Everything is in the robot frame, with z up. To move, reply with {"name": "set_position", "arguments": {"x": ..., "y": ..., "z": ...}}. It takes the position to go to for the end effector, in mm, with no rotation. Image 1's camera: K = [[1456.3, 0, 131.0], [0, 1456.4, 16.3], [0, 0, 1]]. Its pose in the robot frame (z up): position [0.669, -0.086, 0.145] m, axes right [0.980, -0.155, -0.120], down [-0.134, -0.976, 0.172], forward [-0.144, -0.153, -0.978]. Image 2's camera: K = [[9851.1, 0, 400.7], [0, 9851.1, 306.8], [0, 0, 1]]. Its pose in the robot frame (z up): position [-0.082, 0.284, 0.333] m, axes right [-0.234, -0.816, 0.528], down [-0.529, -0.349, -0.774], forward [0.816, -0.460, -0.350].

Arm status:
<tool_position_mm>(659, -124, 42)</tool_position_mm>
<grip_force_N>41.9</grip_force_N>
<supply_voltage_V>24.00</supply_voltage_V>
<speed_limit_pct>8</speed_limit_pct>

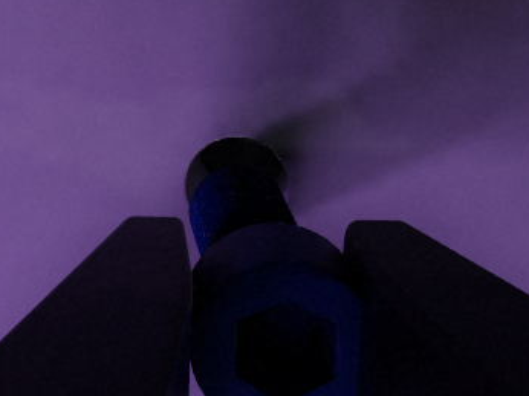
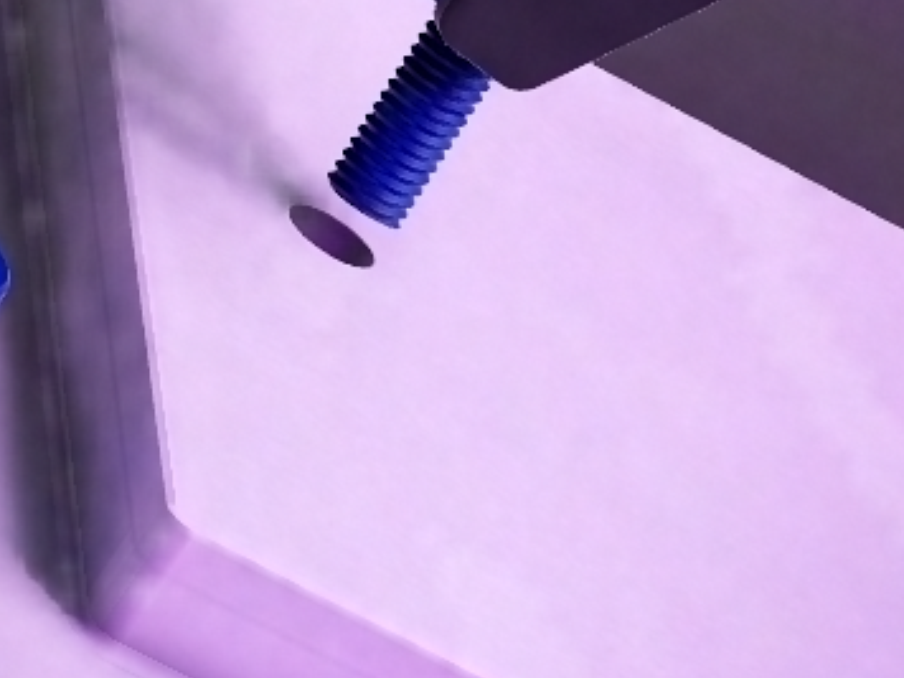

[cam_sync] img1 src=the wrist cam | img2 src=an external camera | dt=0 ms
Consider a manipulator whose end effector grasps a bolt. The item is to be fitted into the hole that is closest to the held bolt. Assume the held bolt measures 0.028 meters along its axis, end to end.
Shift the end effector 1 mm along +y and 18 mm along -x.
{"name": "set_position", "arguments": {"x": 641, "y": -123, "z": 42}}
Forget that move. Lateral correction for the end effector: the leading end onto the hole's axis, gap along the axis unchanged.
{"name": "set_position", "arguments": {"x": 659, "y": -123, "z": 42}}
